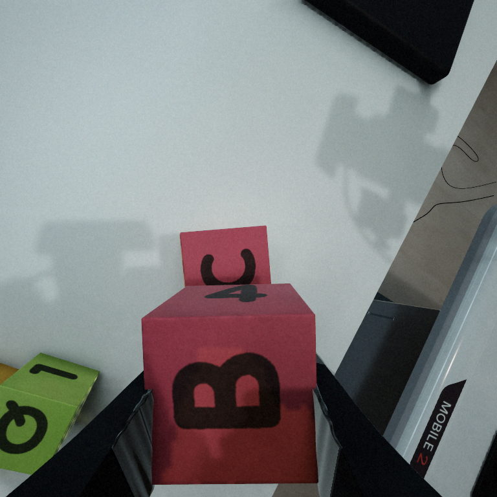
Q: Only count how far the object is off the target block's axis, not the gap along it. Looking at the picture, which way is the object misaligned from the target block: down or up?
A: Down
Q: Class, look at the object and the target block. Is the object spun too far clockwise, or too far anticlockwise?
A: clockwise
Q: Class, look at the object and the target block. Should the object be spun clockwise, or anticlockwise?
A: anticlockwise
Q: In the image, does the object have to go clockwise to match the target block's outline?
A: No.
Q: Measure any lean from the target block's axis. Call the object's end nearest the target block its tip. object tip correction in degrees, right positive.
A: -15
